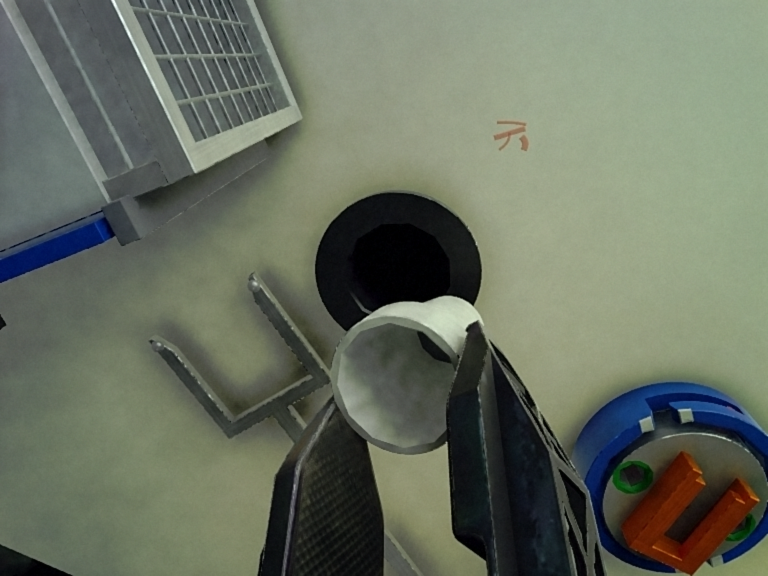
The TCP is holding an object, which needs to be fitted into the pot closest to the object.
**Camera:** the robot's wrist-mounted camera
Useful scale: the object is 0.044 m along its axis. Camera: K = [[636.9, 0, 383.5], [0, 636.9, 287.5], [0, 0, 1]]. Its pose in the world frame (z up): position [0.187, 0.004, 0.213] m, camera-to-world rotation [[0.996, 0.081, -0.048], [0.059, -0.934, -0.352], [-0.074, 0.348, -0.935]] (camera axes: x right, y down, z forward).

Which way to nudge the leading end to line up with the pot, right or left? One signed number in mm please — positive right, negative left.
-16.0
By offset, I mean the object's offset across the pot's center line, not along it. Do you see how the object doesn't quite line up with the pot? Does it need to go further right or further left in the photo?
It needs to go further left.
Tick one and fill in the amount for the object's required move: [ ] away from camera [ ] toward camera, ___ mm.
Toward camera, 11.5 mm
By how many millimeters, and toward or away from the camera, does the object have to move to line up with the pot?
11.5 mm toward the camera.
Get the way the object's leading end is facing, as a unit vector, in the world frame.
[0.30, -0.09, -0.95]
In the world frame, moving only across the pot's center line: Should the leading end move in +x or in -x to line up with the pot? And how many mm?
16.4 mm -x
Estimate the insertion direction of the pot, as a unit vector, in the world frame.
[0.00, 0.00, -1.00]
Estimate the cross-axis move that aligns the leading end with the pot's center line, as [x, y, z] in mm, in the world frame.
[-16.4, 10.8, 0.0]
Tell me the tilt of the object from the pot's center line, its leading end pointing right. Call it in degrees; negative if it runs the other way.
17
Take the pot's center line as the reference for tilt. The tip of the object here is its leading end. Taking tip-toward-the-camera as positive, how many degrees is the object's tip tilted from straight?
-6 degrees
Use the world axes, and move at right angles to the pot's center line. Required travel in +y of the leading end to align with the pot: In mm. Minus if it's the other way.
10.8
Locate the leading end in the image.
(450, 330)
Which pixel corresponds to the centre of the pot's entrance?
(397, 274)
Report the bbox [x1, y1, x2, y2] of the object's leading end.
[416, 295, 485, 364]
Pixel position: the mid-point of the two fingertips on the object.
(410, 369)
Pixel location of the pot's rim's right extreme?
(448, 276)
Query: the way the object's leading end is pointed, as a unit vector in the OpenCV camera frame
[0.36, -0.22, 0.90]
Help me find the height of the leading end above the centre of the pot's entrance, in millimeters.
13.2
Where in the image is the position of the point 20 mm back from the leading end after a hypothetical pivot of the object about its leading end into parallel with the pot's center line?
(452, 362)
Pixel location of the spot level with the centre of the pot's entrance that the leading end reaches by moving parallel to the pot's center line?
(449, 312)
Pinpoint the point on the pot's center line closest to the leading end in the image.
(395, 289)
